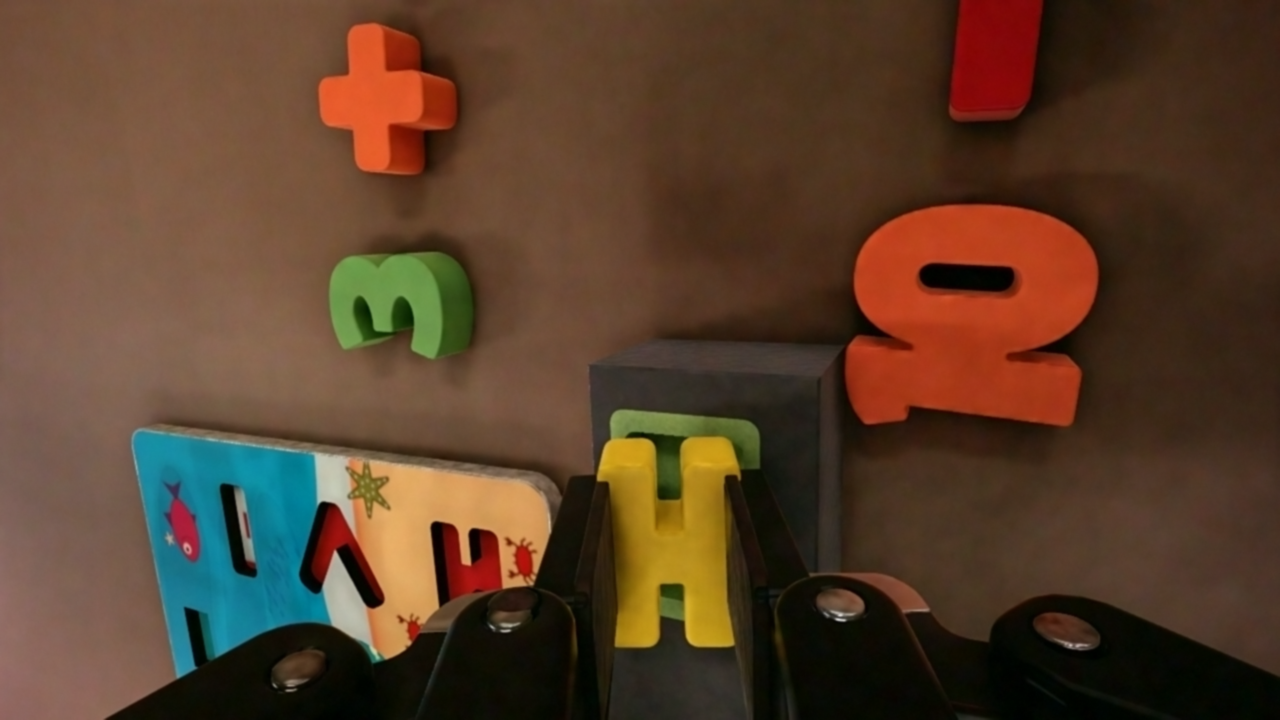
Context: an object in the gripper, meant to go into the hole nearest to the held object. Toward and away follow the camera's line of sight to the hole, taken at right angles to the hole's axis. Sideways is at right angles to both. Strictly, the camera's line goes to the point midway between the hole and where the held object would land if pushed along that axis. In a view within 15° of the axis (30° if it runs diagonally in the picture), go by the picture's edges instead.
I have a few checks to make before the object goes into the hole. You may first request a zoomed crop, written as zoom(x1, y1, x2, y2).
zoom(520, 320, 900, 700)
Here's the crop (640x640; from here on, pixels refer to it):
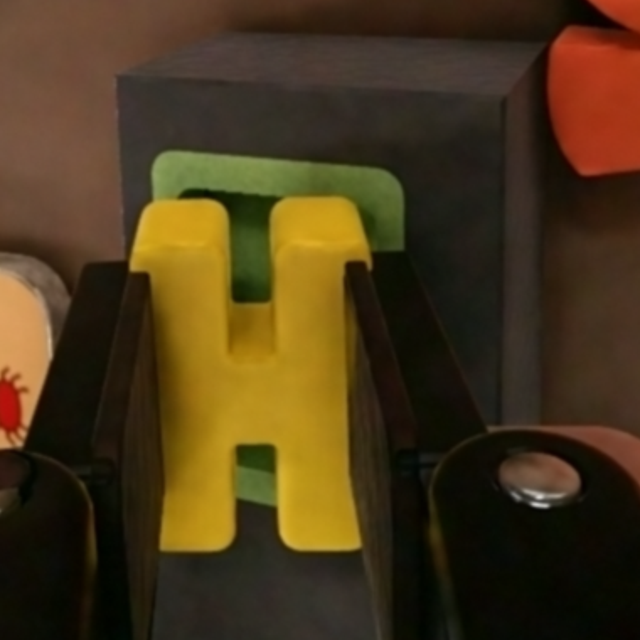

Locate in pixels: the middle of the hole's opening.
(275, 338)

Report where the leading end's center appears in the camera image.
(252, 341)

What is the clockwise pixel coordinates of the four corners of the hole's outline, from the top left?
(175, 186), (376, 206), (378, 495), (187, 455)

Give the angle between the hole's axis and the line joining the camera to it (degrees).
32

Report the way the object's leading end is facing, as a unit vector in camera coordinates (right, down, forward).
[0.03, -0.21, 0.98]

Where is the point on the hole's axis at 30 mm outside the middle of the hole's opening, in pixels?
(152, 480)

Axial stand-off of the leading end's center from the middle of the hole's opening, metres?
0.0059 m

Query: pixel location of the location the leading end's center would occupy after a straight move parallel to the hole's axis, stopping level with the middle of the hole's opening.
(272, 319)

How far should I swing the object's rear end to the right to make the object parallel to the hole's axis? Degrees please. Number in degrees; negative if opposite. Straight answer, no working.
-18

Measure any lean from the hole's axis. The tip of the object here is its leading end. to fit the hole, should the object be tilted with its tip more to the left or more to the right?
right

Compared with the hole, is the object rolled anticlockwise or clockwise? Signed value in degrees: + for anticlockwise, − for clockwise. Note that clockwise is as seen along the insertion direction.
-1

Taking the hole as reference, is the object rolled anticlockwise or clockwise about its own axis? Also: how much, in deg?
1 degree clockwise

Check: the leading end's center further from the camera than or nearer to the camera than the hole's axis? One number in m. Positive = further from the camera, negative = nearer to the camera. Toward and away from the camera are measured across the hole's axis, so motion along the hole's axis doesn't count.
-0.0015

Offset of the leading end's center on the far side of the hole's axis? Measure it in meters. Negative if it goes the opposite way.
-0.0015
